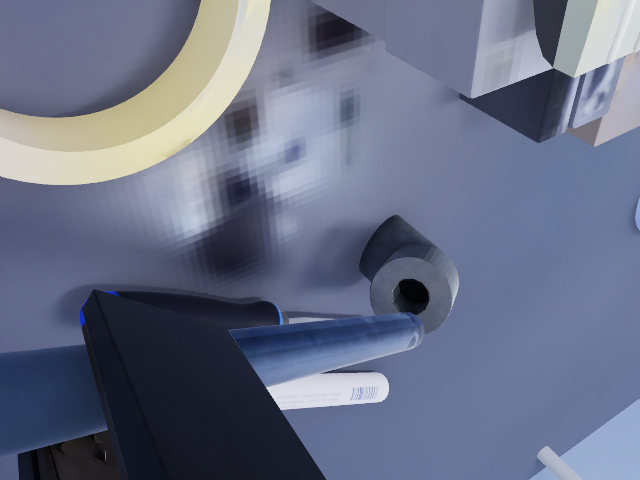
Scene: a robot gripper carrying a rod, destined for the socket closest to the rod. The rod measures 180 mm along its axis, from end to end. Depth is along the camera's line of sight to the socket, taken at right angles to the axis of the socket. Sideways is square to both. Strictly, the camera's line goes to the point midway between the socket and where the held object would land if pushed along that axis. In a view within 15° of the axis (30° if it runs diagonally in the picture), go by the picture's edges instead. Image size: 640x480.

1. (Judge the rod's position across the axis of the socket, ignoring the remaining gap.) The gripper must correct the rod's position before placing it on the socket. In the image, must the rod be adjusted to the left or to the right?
To the left

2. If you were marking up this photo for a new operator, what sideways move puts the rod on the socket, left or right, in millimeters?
Left, 5.3 mm

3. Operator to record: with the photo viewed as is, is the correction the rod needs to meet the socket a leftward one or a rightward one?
Leftward

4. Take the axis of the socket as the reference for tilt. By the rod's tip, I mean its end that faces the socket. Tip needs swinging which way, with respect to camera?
Toward the camera.

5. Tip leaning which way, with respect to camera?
Away from the camera.

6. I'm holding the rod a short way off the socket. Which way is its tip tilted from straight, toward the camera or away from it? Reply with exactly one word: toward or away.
away

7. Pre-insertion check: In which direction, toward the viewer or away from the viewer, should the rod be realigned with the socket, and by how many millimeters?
Toward the viewer, 5.2 mm

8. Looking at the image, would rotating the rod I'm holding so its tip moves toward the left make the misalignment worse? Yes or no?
No
